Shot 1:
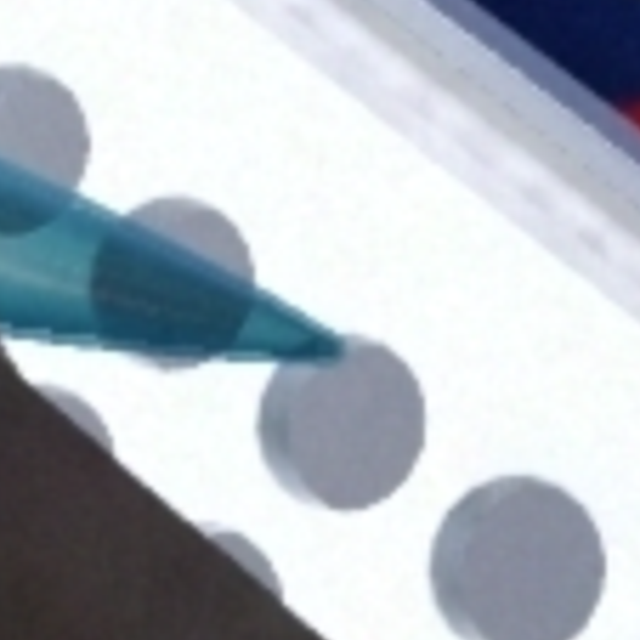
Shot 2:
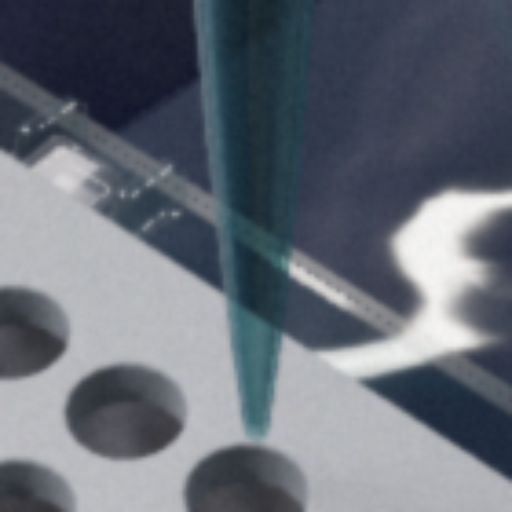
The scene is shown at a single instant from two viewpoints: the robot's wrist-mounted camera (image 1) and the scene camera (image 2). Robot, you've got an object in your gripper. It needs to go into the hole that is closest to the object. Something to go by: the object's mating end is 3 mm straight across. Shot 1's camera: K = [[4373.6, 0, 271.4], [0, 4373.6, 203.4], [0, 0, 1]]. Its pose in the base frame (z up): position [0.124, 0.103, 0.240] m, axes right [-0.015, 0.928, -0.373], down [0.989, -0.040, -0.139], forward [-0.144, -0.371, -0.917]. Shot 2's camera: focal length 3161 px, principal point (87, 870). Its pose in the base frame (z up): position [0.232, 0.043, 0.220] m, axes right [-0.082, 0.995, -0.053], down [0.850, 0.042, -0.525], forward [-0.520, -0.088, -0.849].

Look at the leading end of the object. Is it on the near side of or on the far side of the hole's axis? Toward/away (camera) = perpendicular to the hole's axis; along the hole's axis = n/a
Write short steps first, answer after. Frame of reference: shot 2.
Shot 2: leading end at (256, 432), hole at (248, 493)
Shot 1: leading end at (331, 348), hole at (341, 423)
Let g be the gap along the axis, d the offset away from shot 2's camera, and s the offset to the right in shot 2
s ≈ 0.6 mm
In shot 2 it looks 3.8 mm out along the axis: 0.62 g + 0.78 d = 3.8
In shot 1 it looks -3.1 mm across the axis (down is positive): -0.95 d - 0.32 s = -3.1
Solving: g = 2.3 mm, d = 3.1 mm
Answer: far side
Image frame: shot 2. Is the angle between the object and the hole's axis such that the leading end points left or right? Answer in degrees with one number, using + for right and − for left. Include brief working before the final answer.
Leading end at (256, 432)
30 mm back along its center line: (254, 87)
If it were straight, that would be at (252, 85)
The difference has a component of 2.6 px right
At about 18.01 px/mm, that's 2.6 / 18.01 = 0.1 mm
Its back end leans asin(0.1 / 30) = 0° that way
Answer: 0
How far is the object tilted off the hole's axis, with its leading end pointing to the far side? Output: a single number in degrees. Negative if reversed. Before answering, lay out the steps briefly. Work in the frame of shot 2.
Leading end at (256, 432)
30 mm back along its center line: (254, 87)
If it were straight, that would be at (252, 85)
The difference has a component of 1.8 px to the near side
At about 12.96 px/mm, that's 1.8 / 12.96 = 0.1 mm
Its back end leans asin(0.1 / 30) = 0° that way
Answer: 0
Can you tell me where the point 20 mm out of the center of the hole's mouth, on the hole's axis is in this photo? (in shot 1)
(161, 377)
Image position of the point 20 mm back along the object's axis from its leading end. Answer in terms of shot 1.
(151, 295)
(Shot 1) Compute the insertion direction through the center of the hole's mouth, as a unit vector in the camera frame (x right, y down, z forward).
[0.37, 0.14, 0.92]
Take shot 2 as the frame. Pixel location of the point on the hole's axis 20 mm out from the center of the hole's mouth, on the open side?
(244, 278)
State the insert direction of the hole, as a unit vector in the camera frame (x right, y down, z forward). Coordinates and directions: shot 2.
[0.05, 0.53, 0.85]
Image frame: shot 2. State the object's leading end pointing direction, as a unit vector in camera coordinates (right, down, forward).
[0.05, 0.52, 0.85]
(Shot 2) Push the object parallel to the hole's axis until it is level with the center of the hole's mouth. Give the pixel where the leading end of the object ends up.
(256, 455)
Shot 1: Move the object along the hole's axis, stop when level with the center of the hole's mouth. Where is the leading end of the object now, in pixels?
(350, 354)
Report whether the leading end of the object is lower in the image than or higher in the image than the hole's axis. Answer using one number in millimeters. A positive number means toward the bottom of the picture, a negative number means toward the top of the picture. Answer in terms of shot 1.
-3.1
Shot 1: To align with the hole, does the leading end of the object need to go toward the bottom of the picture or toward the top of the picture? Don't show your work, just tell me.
down
